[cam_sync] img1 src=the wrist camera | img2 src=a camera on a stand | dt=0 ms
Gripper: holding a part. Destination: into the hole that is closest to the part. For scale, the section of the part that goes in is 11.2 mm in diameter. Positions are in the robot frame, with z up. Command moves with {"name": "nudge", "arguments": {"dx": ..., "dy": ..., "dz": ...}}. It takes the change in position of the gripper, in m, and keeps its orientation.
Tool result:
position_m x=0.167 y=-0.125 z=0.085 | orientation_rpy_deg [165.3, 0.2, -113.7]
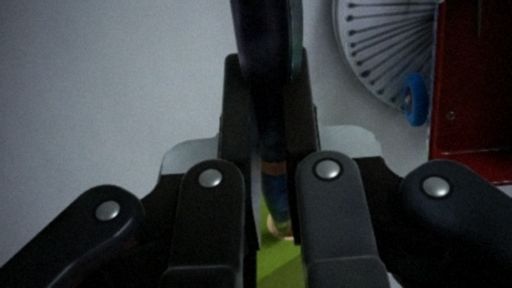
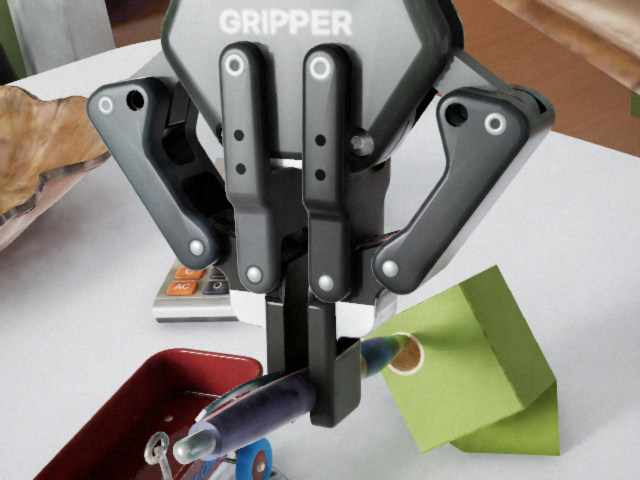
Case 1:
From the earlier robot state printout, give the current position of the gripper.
x=0.167 y=-0.125 z=0.085
